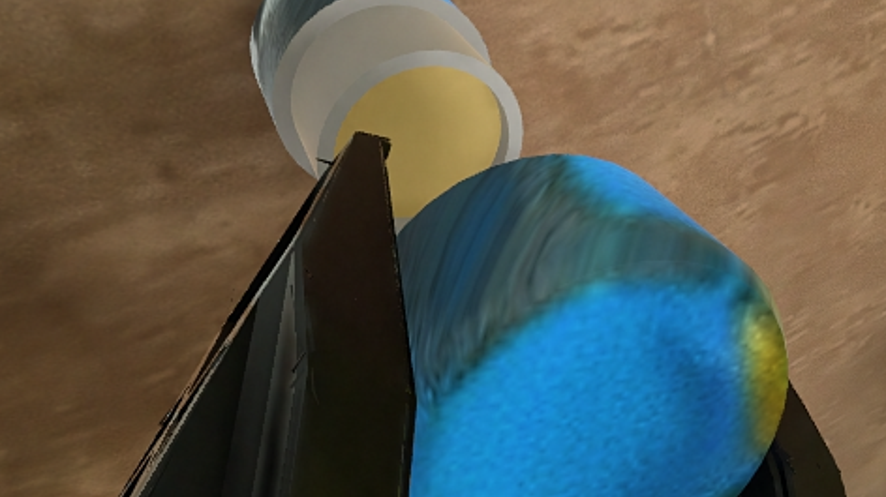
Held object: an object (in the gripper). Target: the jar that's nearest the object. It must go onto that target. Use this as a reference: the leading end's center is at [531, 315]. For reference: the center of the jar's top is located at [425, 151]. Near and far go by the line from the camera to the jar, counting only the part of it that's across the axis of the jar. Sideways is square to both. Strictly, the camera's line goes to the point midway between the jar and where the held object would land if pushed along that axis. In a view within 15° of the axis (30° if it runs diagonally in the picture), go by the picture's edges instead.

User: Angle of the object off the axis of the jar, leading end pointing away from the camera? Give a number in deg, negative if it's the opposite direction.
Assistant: 9
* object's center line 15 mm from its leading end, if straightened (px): [606, 427]
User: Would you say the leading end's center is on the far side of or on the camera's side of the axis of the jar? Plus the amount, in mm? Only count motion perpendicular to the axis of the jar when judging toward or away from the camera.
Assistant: 0 mm
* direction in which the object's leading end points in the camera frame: [-0.37, -0.40, 0.84]
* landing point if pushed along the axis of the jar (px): [421, 150]
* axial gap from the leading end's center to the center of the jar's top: 34 mm
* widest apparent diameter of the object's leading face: 355 px
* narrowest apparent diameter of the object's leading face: 280 px
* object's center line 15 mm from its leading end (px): [596, 411]
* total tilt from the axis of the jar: 9 degrees
